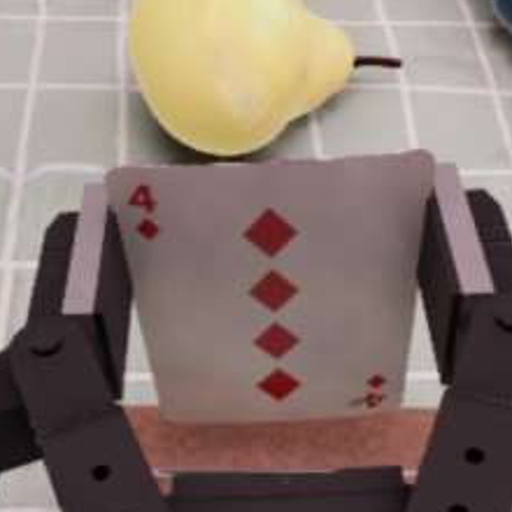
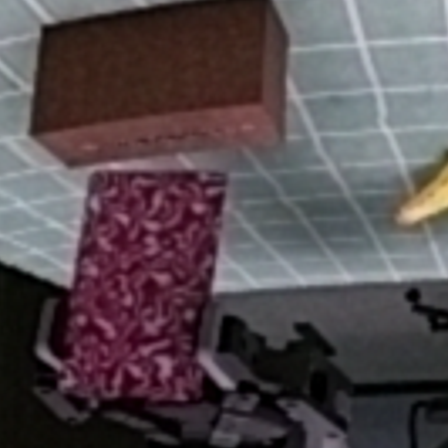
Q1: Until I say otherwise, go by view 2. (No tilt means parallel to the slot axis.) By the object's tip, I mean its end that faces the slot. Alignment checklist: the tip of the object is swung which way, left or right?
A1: right
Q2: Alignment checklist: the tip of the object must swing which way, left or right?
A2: left
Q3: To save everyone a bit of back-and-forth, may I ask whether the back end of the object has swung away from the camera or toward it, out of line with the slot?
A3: Away
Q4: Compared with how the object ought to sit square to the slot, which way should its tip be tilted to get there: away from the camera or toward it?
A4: Away from the camera
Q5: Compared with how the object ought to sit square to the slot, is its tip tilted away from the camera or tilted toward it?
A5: Toward it
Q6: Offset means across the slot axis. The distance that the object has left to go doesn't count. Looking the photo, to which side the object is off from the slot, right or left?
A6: Left
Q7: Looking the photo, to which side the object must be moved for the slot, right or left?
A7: Right
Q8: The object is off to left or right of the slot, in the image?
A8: Left
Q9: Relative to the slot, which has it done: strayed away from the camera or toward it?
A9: toward
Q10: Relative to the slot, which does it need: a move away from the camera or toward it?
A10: away
